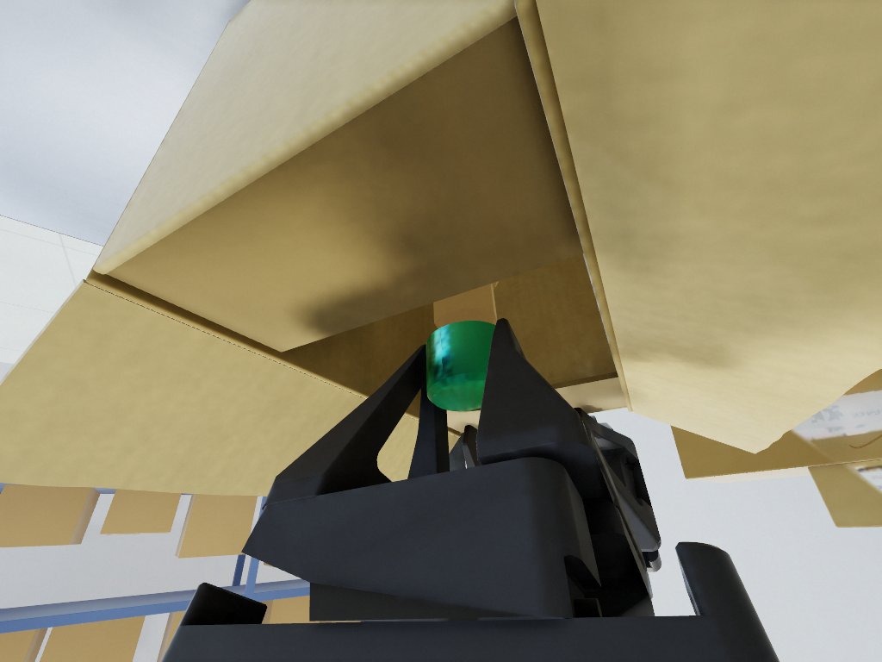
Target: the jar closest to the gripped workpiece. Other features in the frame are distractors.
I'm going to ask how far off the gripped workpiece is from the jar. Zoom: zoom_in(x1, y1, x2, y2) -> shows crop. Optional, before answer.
zoom_in(390, 270, 550, 430)
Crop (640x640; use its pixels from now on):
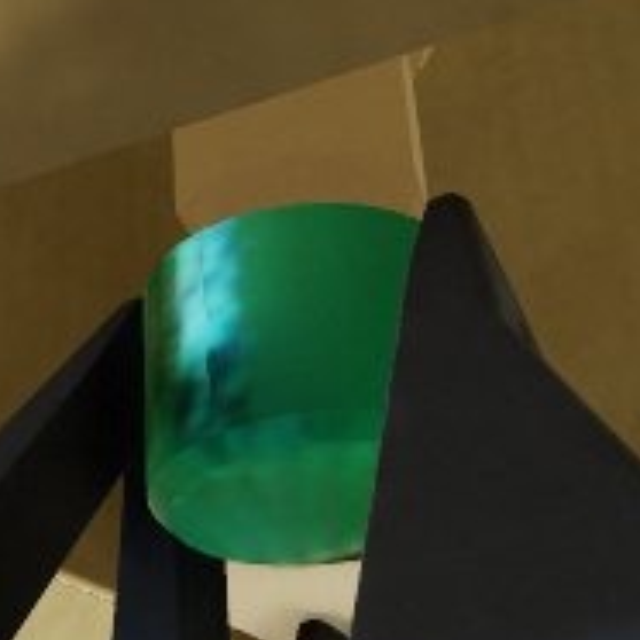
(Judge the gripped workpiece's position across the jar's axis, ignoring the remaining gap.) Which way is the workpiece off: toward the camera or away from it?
Toward the camera, 2 mm.
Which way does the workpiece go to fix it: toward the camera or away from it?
Away from the camera, 2 mm.
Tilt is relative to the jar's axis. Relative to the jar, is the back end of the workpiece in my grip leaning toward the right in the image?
Yes
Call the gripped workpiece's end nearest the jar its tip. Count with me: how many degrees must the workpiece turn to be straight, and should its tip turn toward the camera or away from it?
5 degrees, toward the camera.
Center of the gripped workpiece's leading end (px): (303,294)
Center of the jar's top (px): (303,215)
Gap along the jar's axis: 10 mm
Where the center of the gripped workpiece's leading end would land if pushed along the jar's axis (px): (296,204)
